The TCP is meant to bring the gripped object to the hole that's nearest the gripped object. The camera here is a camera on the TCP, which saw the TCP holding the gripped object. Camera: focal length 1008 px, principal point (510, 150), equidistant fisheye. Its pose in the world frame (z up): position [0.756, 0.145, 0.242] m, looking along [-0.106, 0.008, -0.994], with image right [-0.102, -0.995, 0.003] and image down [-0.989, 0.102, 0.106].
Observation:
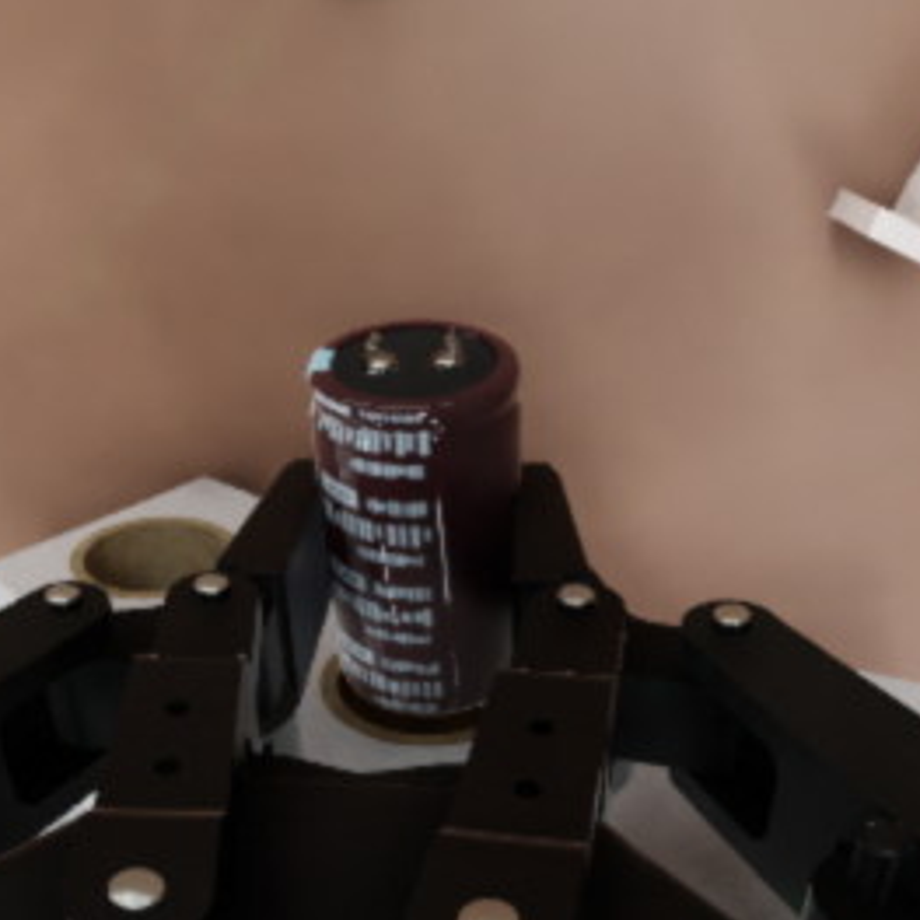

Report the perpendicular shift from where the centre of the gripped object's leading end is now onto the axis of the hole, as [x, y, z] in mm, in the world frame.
[0.0, 0.2, -0.1]

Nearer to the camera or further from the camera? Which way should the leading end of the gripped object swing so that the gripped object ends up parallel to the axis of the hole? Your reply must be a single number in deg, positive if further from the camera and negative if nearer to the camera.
-8

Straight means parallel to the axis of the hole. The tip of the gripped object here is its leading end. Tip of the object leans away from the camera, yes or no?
Yes
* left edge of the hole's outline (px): (337, 680)

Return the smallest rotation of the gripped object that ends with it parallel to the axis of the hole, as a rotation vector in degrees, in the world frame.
[1, 8, 0]

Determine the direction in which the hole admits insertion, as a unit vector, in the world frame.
[-1.00, 0.09, 0.00]
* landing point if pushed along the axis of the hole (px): (431, 678)
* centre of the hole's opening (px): (430, 678)
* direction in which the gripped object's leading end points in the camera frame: [0.01, 0.97, 0.24]
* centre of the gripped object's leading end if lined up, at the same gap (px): (429, 655)
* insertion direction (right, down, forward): [0.01, 0.99, 0.11]
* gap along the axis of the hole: 5 mm
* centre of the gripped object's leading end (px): (430, 656)
